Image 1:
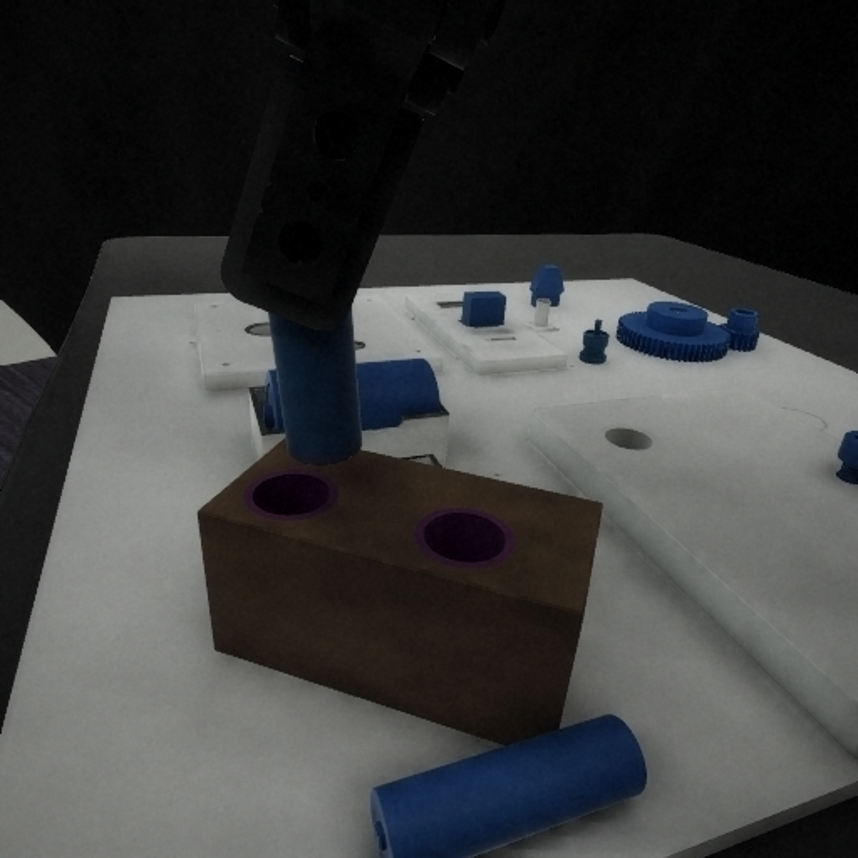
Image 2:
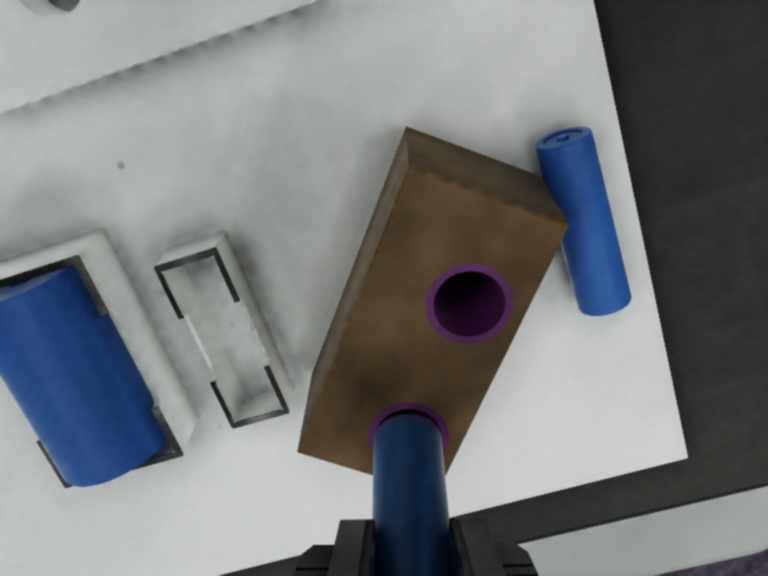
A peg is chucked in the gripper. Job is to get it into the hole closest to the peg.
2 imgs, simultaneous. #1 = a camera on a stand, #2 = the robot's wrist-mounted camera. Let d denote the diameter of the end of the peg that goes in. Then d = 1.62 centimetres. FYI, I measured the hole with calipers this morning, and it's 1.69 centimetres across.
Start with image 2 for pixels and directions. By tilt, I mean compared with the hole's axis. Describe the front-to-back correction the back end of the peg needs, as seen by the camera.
Leaning toward the camera

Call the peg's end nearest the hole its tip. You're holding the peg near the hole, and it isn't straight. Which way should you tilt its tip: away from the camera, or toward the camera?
away

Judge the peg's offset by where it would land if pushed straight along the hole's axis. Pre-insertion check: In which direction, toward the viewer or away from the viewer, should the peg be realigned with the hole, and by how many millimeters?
Away from the viewer, 7.5 mm
